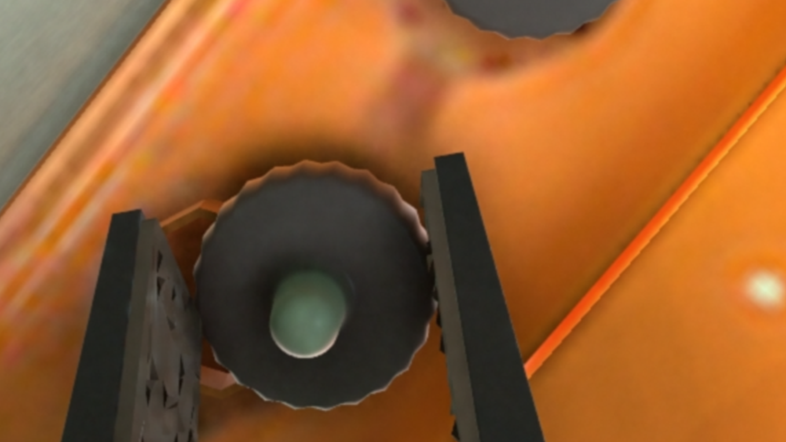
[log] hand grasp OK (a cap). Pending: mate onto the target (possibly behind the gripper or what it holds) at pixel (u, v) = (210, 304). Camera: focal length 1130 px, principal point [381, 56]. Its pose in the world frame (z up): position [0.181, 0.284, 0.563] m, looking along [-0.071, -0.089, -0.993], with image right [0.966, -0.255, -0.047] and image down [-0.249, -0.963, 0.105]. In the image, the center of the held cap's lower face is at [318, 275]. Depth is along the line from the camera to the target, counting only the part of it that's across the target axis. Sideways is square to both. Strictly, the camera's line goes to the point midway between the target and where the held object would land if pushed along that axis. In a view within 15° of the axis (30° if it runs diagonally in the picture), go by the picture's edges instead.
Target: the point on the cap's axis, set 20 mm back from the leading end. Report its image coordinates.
[305, 319]
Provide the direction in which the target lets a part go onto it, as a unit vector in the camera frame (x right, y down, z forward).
[0.05, -0.10, 0.99]
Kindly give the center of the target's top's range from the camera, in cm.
18.1 cm
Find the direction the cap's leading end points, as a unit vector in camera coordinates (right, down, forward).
[0.03, -0.10, 0.99]
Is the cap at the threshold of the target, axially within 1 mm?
no
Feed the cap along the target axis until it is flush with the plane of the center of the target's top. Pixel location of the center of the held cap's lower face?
[320, 269]
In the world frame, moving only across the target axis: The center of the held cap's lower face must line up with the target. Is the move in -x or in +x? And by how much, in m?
-x, 0.0181 m
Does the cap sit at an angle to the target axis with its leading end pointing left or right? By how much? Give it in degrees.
left, 1°
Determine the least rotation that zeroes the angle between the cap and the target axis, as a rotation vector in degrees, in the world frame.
[0, -1, 0]
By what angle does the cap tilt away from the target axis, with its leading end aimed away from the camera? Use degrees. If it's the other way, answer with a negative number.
1
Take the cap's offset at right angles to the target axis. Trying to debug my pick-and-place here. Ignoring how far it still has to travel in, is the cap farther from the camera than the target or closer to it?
Closer
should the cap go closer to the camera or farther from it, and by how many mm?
farther from the camera, 12.6 mm
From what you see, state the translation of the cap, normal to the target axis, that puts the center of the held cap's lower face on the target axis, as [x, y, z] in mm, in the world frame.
[-18.1, -1.1, 0.0]
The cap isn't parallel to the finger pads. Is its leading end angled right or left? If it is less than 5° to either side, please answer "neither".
neither
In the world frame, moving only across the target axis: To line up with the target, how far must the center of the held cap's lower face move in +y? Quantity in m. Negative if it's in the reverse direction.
-0.0011
